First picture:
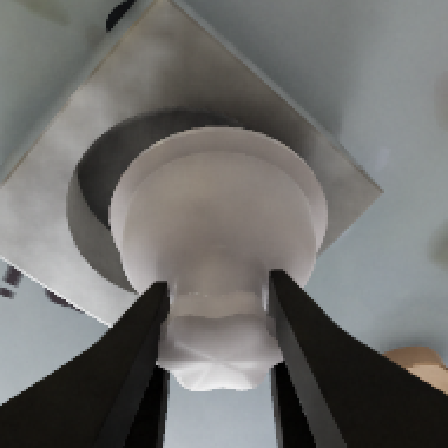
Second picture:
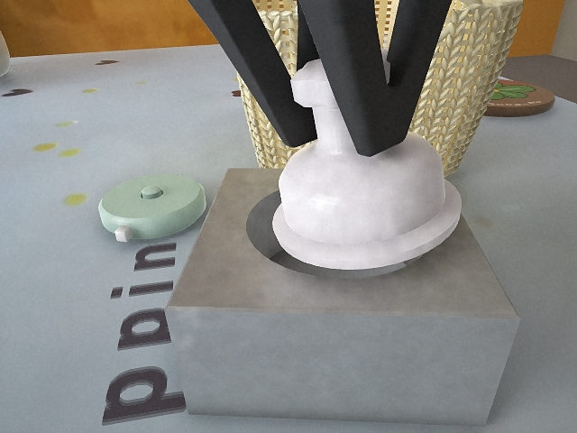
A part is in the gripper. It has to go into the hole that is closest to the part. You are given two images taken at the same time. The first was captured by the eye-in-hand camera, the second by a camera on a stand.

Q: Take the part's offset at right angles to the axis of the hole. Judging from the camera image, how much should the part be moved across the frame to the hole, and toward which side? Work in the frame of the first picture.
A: 9.4 mm toward the left
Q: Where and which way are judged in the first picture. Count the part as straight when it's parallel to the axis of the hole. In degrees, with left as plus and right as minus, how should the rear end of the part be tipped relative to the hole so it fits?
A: -9°
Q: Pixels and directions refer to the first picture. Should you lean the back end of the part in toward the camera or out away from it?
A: toward
